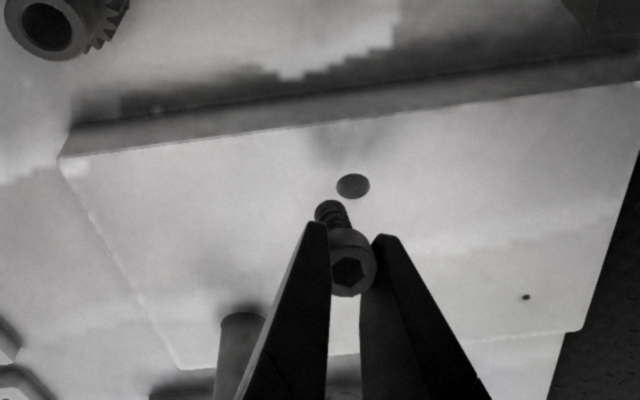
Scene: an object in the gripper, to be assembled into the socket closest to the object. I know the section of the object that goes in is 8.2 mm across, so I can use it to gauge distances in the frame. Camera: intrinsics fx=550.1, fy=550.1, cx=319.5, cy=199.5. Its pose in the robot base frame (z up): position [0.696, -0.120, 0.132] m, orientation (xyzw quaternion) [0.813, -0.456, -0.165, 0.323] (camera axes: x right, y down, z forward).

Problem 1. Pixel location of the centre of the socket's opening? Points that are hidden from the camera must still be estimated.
[353, 186]
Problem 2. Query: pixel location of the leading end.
[329, 213]
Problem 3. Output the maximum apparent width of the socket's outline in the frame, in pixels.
33
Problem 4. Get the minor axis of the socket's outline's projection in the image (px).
25
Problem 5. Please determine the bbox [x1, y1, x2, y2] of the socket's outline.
[336, 174, 369, 199]
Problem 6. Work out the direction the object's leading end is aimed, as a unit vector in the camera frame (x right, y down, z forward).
[-0.11, -0.40, 0.91]
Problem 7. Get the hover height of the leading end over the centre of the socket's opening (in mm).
11.8
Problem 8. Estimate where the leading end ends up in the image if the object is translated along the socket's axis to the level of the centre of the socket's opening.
[328, 183]
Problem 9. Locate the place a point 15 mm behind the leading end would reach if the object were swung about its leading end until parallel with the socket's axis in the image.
[332, 258]
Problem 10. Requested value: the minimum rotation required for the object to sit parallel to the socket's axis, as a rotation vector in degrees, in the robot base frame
[5, -18, 0]
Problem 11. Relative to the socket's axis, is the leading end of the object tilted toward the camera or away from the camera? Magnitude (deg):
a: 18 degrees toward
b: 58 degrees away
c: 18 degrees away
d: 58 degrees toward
c
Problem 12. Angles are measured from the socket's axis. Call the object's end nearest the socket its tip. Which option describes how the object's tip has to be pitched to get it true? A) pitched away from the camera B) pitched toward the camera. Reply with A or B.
B
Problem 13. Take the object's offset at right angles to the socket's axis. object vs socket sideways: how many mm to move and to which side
6.6 mm, right
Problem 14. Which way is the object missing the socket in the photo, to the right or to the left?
It's missing it to the left.
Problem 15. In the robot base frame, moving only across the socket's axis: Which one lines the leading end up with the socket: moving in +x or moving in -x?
+x
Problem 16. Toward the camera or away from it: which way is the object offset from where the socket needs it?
Toward
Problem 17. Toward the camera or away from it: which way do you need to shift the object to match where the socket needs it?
Away
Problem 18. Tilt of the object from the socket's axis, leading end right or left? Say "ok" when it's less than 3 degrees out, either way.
Left
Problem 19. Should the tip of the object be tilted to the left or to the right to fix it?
The tip should be tilted to the right.
